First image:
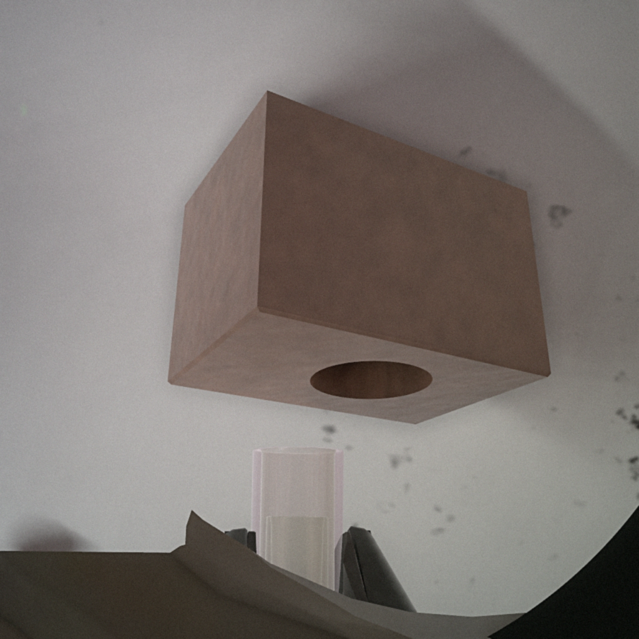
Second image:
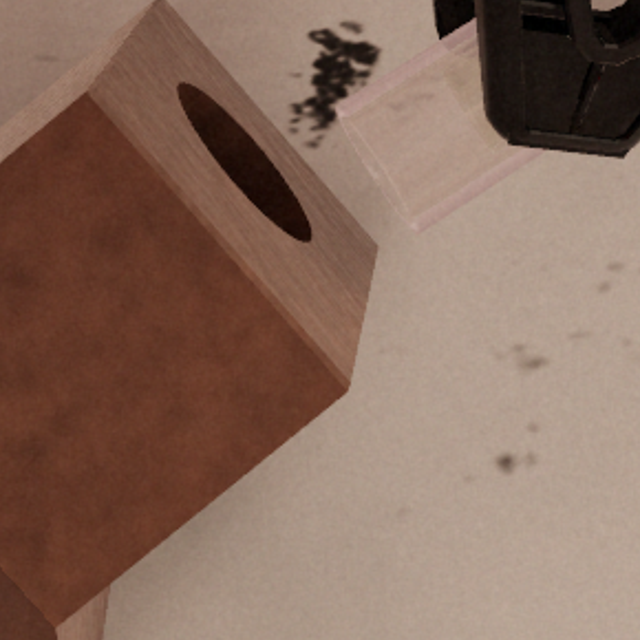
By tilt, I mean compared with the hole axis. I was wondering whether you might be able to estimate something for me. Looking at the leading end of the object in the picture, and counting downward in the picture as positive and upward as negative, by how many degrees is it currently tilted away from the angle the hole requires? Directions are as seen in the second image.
-6°

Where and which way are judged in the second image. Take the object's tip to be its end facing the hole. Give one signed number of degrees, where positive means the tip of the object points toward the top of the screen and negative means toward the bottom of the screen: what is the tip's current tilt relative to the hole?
6

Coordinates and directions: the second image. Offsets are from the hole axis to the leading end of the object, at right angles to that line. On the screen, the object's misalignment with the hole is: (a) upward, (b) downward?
(b) downward

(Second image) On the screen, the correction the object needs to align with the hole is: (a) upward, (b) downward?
(a) upward

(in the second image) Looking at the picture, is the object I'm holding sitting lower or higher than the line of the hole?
lower

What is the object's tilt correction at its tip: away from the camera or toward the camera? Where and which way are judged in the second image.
The tip needs 5° away from the camera.

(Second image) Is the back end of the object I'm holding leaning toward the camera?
No.

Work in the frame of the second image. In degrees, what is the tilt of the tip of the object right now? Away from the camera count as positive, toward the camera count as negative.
-5°

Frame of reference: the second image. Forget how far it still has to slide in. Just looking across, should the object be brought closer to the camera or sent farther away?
farther away
